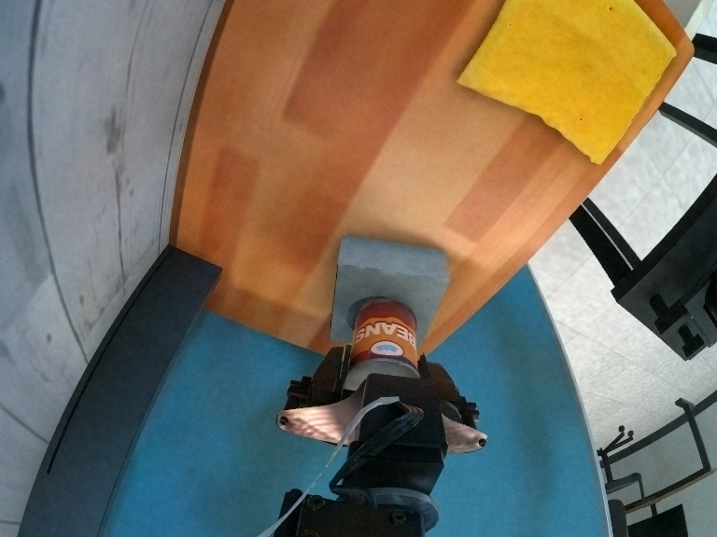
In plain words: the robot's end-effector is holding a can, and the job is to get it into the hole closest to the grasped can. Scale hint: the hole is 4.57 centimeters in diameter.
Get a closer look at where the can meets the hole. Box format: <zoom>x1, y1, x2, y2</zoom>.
<zoom>290, 250, 430, 390</zoom>
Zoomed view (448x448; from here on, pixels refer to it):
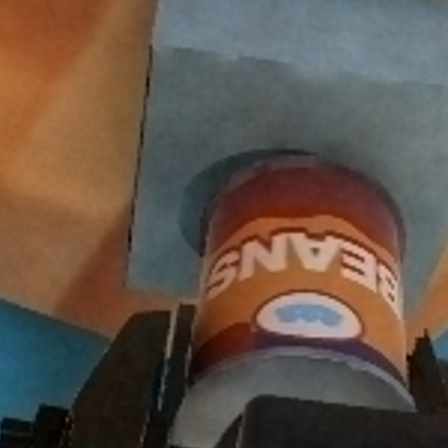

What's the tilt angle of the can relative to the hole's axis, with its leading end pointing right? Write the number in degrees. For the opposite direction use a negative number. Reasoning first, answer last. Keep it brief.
Leading end at [302, 238]
30 mm back along its center line: [299, 334]
If it were straight, that would be at [300, 352]
The difference has a component of 1.8 px left
At about 5.04 px/mm, that's 1.8 / 5.04 = 0.4 mm
Its rear end leans asin(0.4 / 30) = 1° that way, so its leading end points right
Answer: 1

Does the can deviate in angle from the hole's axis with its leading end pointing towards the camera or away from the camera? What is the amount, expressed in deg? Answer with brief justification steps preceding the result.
If it were straight, the can would be seen about 50° from end-on
It's seen about 39° from end-on
Its rear end leans 50 - 39 = 11° towards the camera, so its leading end points away from the camera
Answer: 11° away

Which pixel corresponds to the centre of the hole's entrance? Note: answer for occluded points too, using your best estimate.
[279, 220]

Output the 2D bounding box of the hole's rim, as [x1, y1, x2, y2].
[177, 148, 382, 282]

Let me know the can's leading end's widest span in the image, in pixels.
205

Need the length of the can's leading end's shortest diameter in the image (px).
158

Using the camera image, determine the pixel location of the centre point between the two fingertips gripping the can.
[295, 379]

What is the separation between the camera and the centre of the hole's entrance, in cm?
23.5 cm

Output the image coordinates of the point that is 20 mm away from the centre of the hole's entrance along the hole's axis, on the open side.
[277, 292]

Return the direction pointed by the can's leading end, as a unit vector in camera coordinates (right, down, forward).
[0.09, -0.50, 0.86]

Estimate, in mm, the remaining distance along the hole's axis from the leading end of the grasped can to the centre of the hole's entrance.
4.9 mm

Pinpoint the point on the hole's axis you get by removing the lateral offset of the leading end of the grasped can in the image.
[279, 237]

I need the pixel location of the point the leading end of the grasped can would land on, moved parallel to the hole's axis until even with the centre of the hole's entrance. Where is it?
[302, 221]
